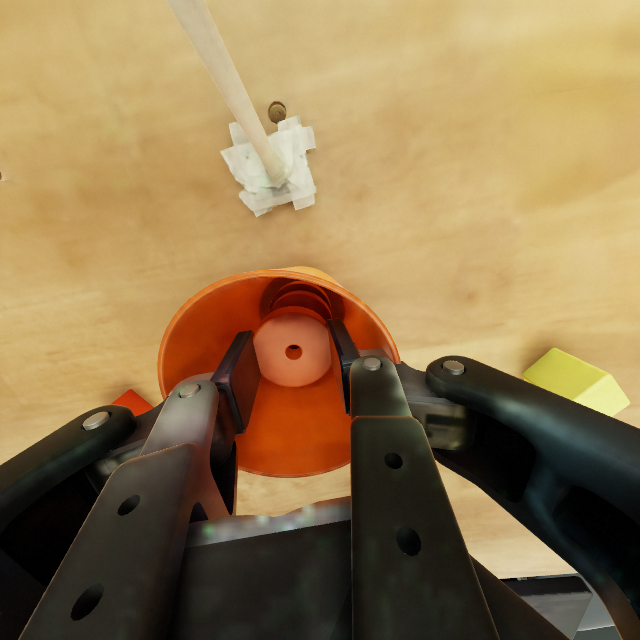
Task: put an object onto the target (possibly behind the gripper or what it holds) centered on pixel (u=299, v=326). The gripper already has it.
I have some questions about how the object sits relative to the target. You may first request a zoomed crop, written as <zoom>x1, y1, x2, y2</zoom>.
<zoom>220, 270, 350, 400</zoom>
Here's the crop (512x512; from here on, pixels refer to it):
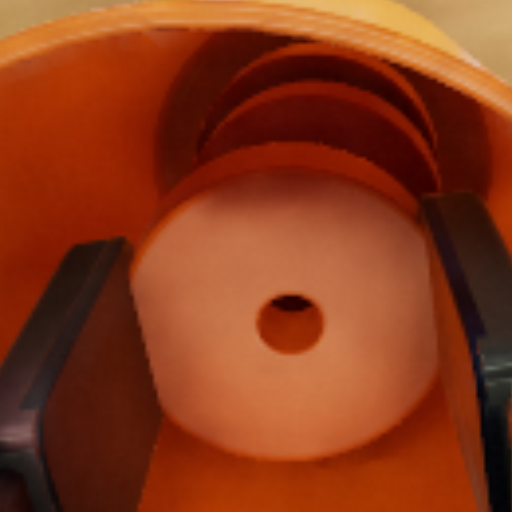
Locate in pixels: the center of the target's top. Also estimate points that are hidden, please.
(313, 223)
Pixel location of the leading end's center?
(291, 285)
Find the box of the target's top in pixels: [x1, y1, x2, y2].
[182, 95, 443, 336]
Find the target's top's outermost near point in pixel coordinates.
(345, 99)
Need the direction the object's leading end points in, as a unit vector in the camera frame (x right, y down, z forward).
[-0.09, -0.36, 0.93]
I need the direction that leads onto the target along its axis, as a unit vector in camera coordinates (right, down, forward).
[0.01, -0.34, 0.94]
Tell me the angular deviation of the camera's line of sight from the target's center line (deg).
22°
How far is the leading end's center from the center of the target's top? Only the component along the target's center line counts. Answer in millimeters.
20.4 mm
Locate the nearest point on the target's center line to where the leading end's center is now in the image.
(297, 286)
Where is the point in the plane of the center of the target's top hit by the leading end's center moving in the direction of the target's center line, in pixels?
(308, 222)
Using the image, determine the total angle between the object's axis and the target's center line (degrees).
6°
